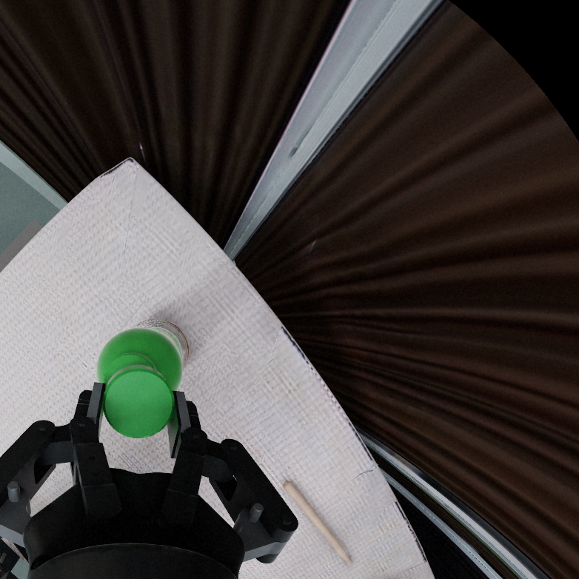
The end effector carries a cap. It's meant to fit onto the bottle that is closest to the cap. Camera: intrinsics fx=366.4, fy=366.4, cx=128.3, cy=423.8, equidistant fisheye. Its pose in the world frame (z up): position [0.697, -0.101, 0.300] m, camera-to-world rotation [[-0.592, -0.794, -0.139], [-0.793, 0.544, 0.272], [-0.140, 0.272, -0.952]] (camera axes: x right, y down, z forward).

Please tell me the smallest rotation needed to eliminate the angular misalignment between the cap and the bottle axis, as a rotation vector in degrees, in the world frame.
[-7, 6, 0]
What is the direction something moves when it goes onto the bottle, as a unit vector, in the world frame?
[0.00, 0.00, -1.00]
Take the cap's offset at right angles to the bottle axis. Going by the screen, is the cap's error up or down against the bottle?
The error is down on the screen.
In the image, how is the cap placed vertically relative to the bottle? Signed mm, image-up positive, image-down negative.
-8.3 mm
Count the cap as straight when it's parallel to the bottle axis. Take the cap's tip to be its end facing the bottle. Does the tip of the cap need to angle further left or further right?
Further right
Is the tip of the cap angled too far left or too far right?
Too far left
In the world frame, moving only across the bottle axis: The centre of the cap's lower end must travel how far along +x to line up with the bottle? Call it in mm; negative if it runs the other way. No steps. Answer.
10.3
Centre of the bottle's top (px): (129, 381)
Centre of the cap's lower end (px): (137, 397)
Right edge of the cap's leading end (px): (170, 397)
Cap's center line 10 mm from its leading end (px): (138, 401)
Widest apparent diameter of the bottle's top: 54 px
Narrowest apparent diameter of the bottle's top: 51 px
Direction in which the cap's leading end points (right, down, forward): [-0.02, -0.28, 0.96]
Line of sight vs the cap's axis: 12°
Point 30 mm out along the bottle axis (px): (122, 390)
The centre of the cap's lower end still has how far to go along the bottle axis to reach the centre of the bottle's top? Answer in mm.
Can't tell exactly when looking along the axis: roughly 0 to 15 mm. A side view would help.
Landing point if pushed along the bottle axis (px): (139, 394)
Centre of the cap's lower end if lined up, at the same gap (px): (127, 383)
